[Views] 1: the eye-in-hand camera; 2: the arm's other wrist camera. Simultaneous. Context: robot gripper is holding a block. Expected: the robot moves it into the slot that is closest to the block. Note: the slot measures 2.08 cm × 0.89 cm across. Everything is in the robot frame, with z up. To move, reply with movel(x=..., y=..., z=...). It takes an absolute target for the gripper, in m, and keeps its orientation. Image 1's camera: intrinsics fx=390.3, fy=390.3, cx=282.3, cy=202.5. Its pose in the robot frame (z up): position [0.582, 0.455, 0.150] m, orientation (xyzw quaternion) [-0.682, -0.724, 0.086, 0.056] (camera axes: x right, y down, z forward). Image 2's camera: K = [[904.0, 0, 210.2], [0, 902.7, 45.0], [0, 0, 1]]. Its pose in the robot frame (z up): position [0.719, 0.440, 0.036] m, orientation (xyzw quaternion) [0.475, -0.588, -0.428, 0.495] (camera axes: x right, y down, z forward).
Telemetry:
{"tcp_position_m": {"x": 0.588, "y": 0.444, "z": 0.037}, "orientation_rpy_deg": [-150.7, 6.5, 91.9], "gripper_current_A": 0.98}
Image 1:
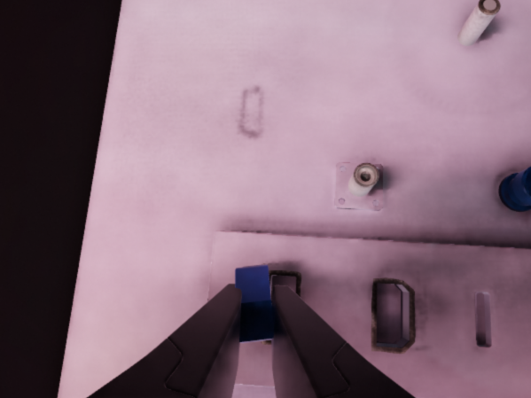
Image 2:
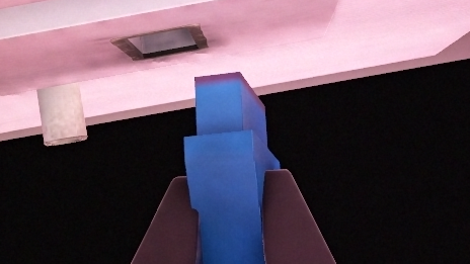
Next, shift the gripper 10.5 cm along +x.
movel(x=0.693, y=0.444, z=0.037)
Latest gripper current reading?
0.98 A
